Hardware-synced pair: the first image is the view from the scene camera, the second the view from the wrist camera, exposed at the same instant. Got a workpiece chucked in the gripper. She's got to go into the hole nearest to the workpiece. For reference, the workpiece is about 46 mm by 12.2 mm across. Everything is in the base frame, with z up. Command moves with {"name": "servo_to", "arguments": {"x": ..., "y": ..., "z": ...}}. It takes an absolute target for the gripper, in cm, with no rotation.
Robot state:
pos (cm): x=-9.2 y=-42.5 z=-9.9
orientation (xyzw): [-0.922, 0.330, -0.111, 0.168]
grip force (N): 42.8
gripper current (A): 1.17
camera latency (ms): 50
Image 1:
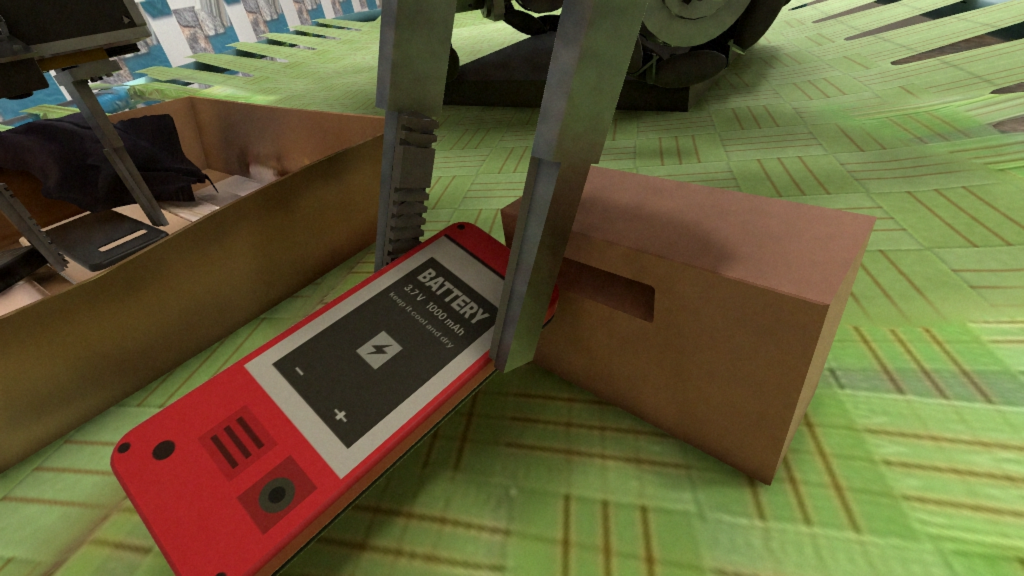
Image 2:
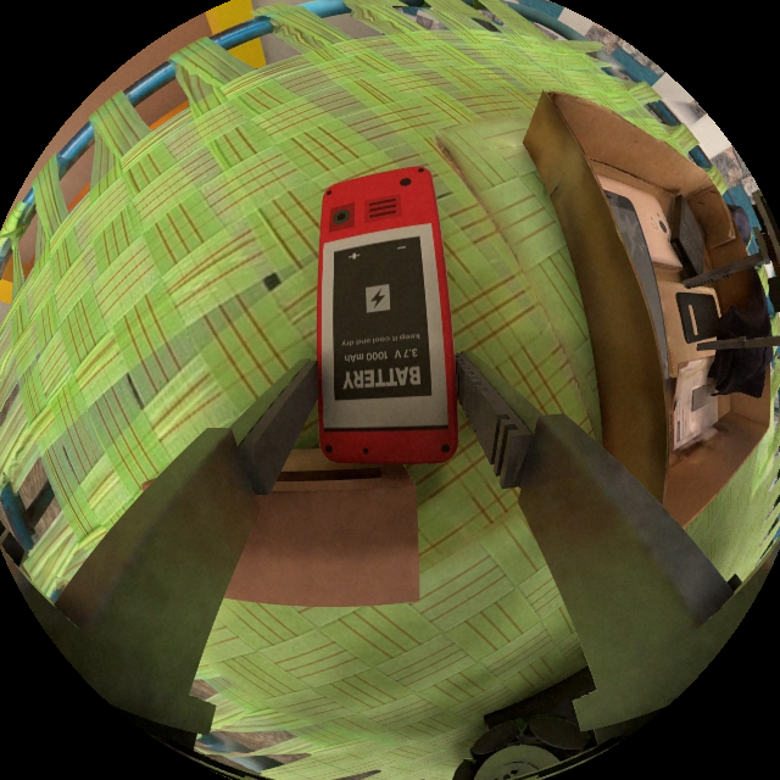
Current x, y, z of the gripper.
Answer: x=-9.2 y=-42.5 z=-9.9
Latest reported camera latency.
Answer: 50 ms
